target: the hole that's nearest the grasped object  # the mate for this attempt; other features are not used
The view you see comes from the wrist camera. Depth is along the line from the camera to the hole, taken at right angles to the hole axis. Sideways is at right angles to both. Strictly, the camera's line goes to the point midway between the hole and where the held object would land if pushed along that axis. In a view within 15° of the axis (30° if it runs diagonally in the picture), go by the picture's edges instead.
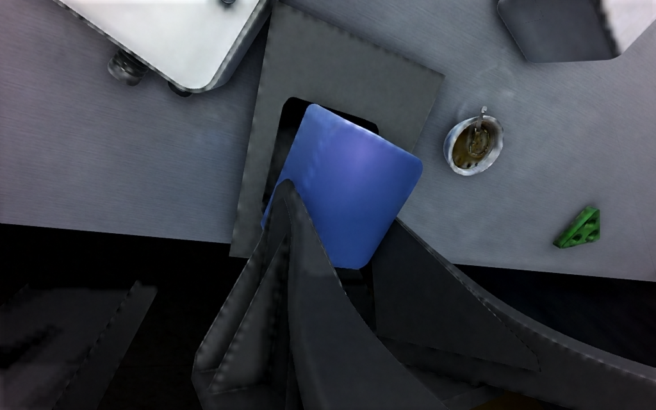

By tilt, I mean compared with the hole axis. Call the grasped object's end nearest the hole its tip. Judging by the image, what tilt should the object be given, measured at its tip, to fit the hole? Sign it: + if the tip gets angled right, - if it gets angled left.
8°

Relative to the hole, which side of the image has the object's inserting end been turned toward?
Left

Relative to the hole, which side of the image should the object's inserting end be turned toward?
Right

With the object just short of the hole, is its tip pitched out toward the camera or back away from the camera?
Out toward the camera

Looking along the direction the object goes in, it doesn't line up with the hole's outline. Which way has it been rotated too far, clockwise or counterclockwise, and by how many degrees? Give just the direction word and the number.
clockwise 9

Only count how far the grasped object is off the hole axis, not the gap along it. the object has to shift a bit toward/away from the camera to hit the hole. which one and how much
toward, 3 mm

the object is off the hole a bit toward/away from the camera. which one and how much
away, 3 mm

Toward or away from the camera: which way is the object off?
Away from the camera
